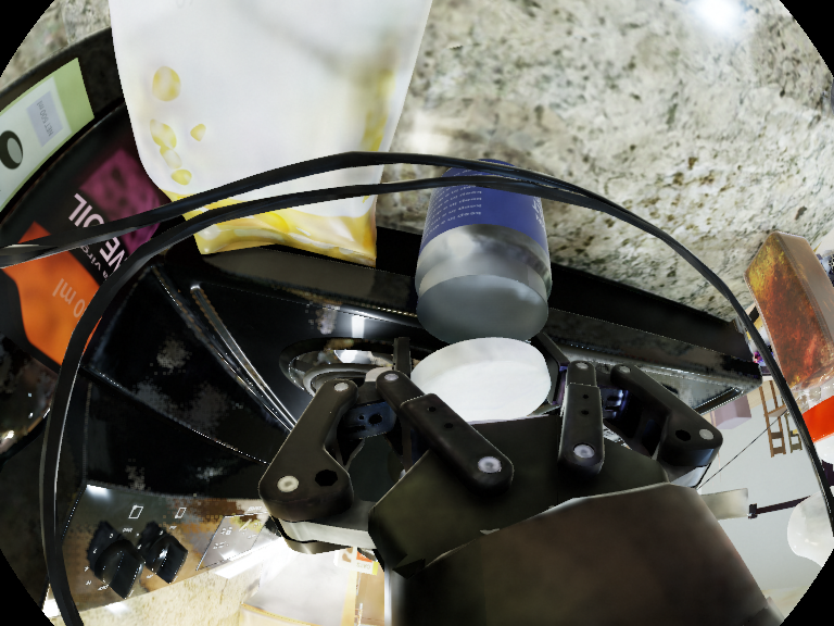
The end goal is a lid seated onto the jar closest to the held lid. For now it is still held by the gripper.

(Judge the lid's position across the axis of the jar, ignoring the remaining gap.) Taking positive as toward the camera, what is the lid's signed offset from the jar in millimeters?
-23.1 mm

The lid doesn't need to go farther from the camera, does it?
No, it doesn't.

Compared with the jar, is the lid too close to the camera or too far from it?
Too far

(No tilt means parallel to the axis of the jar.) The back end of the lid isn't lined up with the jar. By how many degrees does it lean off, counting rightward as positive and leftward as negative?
+12°

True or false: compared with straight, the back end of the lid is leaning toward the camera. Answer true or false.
true

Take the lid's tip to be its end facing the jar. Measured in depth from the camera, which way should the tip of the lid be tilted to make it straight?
Toward the camera
